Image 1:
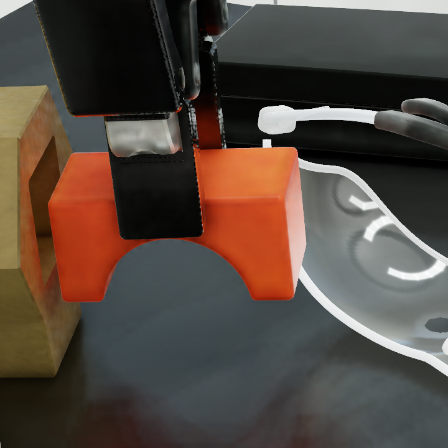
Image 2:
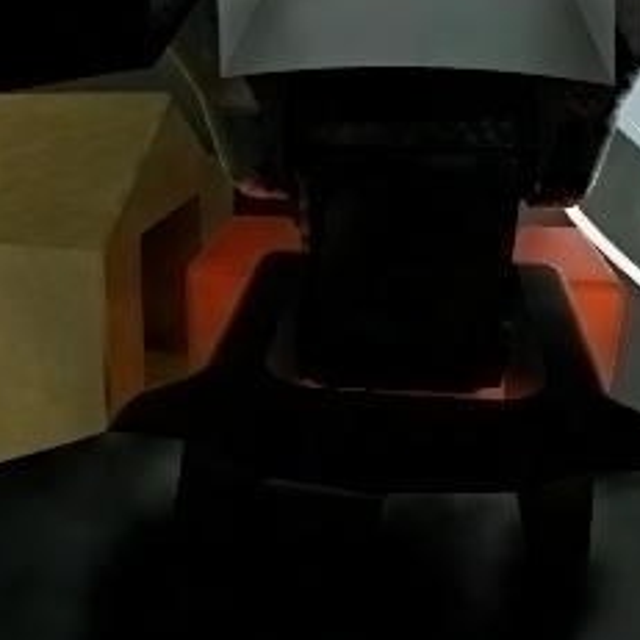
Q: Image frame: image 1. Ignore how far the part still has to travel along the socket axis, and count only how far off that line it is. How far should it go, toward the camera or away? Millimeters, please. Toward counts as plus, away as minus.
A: -2.3 mm

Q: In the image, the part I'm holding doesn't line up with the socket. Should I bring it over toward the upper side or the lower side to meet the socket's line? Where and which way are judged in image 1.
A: upper
